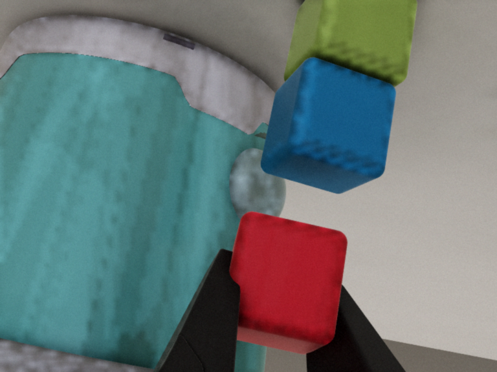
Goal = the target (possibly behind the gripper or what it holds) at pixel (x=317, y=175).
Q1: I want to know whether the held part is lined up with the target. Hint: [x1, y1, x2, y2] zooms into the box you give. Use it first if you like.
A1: [180, 72, 480, 372]
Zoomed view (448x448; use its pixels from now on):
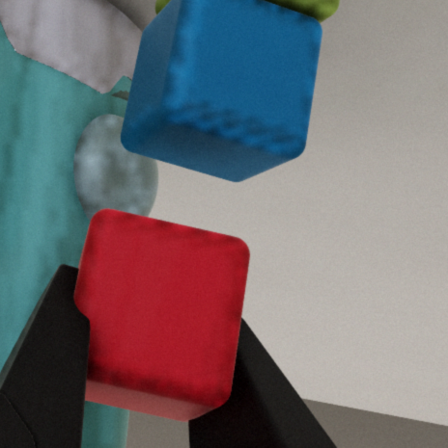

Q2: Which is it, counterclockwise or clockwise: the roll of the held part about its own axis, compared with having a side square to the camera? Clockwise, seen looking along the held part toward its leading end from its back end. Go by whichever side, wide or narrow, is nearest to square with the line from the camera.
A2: Clockwise

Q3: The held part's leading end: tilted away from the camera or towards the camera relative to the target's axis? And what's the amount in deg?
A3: Away, 7 degrees

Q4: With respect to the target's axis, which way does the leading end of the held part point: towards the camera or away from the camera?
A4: Away

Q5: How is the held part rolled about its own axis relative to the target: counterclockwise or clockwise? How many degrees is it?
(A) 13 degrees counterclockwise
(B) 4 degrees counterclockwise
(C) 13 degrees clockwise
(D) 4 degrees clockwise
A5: A

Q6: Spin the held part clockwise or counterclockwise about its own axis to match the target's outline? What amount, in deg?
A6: Clockwise, 13 degrees

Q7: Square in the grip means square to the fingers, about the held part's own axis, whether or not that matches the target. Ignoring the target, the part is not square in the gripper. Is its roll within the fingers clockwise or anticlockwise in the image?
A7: Anticlockwise

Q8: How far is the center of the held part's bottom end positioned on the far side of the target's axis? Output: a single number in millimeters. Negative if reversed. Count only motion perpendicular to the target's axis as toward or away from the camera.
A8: -4.9

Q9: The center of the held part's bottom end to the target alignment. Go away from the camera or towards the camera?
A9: Away
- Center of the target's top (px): (205, 155)
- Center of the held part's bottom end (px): (161, 243)
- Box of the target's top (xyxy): [117, 117, 305, 186]
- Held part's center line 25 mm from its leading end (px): (134, 394)
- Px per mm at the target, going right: 5.7
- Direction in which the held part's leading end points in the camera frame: [0.20, -0.90, 0.38]
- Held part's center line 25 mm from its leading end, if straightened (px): (132, 395)
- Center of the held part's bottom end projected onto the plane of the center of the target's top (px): (181, 142)
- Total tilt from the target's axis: 7 degrees
